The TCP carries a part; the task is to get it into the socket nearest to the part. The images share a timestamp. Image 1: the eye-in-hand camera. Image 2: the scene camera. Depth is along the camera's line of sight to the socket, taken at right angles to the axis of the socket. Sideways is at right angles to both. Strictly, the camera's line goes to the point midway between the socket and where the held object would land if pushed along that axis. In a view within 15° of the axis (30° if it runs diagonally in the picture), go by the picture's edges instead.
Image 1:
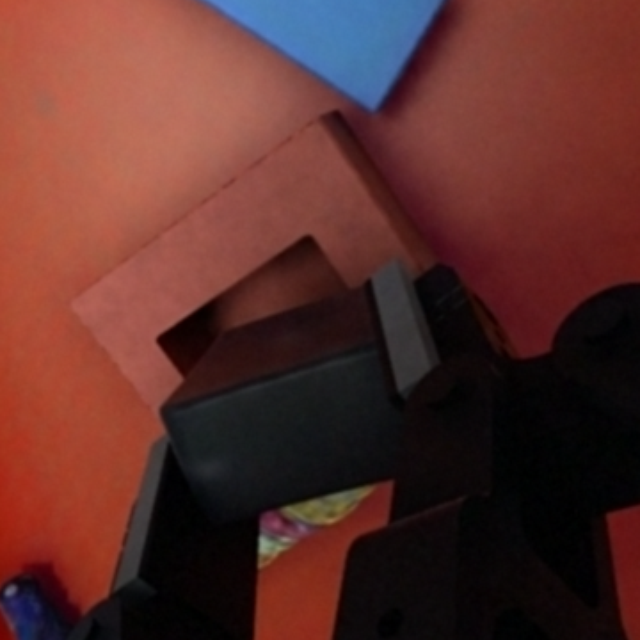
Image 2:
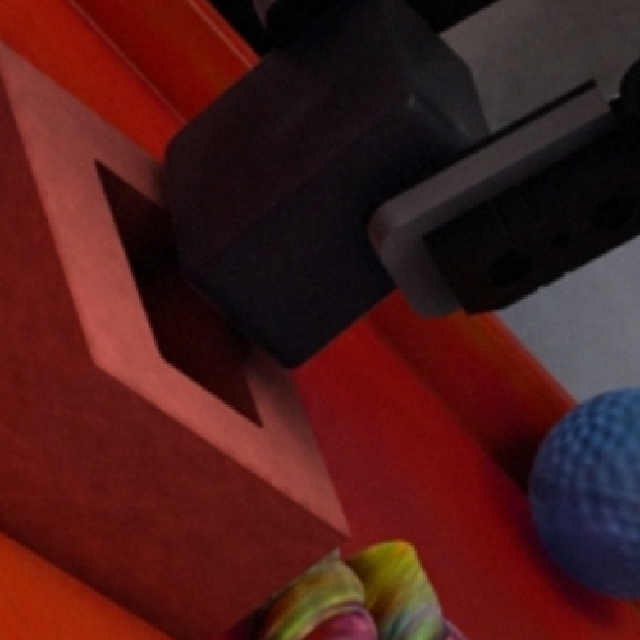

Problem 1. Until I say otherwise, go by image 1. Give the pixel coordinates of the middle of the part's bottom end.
x=331, y=350
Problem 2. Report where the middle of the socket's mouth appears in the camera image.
x=261, y=331
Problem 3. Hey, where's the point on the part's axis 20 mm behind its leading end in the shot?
x=317, y=384
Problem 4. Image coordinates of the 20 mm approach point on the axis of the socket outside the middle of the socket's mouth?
x=237, y=365
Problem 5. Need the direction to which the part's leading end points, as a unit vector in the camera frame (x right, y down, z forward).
[0.13, -0.27, 0.95]
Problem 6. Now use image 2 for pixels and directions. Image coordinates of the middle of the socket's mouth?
x=177, y=292
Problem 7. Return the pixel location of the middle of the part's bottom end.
x=221, y=260
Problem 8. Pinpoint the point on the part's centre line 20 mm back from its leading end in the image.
x=321, y=175
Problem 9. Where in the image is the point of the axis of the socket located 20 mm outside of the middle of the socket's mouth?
x=282, y=208
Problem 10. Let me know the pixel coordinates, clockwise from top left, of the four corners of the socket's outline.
x=91, y=156, x=193, y=231, x=266, y=432, x=160, y=358
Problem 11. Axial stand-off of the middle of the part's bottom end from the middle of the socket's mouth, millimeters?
3 mm
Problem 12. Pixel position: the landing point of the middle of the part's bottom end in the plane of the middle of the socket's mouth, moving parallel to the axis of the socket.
x=205, y=273
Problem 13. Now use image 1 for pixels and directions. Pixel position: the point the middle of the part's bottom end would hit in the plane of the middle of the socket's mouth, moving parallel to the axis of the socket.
x=333, y=345
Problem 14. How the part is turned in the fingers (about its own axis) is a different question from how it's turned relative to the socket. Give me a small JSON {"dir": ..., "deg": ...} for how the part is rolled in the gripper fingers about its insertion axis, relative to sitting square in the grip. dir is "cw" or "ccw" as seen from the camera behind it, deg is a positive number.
{"dir": "cw", "deg": 19}
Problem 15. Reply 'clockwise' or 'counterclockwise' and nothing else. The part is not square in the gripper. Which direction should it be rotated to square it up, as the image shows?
counterclockwise
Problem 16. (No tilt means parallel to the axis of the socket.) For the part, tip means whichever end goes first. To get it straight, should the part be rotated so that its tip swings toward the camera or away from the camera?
Toward the camera
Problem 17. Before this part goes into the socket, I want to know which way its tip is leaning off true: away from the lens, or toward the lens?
Away from the lens
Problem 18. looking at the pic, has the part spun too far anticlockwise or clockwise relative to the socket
clockwise
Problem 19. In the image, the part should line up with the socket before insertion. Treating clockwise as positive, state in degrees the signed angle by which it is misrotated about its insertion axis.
+15°
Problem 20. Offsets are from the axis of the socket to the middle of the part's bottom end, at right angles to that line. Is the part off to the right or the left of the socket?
It's off to the right.
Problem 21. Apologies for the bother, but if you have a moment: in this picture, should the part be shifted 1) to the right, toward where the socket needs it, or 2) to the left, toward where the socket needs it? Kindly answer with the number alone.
2
